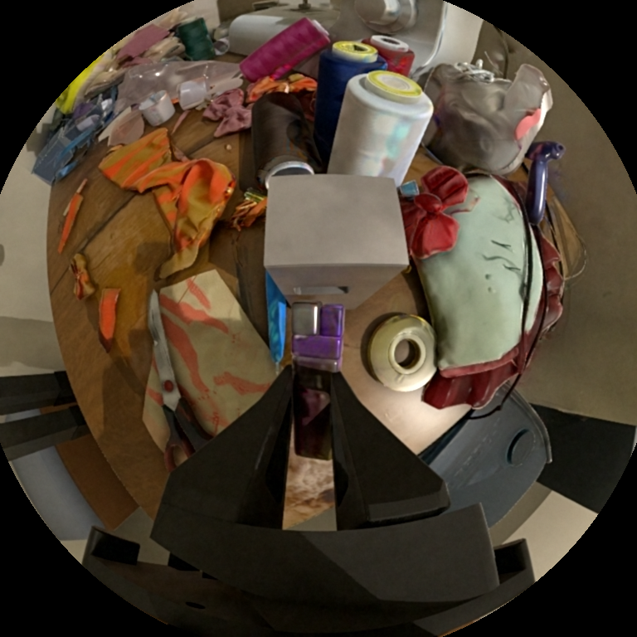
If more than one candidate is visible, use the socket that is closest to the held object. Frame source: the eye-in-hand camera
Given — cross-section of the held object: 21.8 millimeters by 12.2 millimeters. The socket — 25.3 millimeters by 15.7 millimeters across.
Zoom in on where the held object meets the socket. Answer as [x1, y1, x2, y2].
[170, 180, 460, 470]
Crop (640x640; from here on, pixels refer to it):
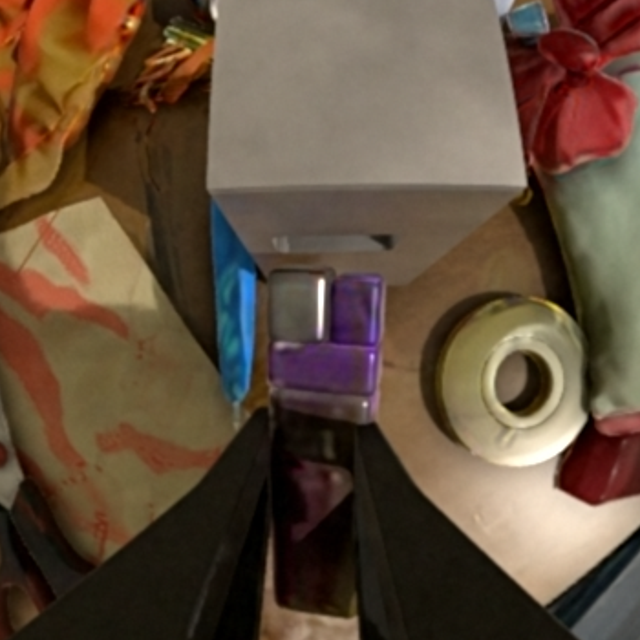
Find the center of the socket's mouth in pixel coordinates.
[336, 244]
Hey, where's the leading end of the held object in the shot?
[326, 267]
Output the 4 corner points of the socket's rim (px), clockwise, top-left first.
[271, 237], [403, 234], [392, 250], [277, 253]
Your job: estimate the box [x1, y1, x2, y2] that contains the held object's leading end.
[267, 263, 381, 272]
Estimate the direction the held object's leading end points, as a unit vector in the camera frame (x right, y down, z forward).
[0.03, -0.99, -0.17]
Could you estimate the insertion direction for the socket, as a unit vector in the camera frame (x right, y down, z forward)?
[-0.03, -1.00, 0.10]
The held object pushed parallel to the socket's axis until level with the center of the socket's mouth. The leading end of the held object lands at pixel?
[325, 238]
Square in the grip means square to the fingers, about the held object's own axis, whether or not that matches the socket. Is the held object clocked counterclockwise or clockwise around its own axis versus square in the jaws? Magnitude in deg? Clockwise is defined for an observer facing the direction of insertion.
Counterclockwise, 11°
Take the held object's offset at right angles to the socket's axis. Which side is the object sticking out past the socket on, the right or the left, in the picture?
left
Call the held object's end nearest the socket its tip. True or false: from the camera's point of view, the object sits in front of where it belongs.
True
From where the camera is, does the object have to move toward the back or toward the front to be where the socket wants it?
back
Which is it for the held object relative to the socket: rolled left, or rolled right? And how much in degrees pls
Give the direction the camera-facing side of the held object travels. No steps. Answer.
Left, 12°
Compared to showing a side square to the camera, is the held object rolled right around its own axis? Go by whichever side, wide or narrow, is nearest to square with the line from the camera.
No
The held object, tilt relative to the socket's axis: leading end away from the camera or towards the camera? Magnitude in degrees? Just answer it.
Towards, 15°
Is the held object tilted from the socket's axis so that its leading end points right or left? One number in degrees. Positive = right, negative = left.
3
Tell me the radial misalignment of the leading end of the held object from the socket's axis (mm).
5.8 mm
